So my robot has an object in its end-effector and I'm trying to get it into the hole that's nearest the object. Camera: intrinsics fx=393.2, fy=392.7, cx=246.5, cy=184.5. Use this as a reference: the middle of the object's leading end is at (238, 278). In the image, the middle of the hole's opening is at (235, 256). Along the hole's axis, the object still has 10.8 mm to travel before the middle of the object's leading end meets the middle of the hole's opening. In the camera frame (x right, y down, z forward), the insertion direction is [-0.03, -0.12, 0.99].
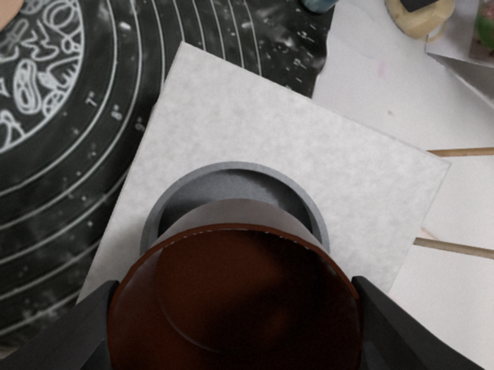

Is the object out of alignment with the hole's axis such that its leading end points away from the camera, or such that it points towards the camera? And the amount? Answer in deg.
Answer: Towards, 9°
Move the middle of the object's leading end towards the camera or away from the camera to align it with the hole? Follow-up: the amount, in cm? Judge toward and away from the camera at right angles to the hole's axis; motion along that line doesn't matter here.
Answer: Towards, 0.4 cm
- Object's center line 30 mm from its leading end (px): (236, 339)
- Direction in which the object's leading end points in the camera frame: [0.00, -0.27, 0.96]
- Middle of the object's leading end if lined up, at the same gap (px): (235, 266)
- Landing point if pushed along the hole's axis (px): (238, 267)
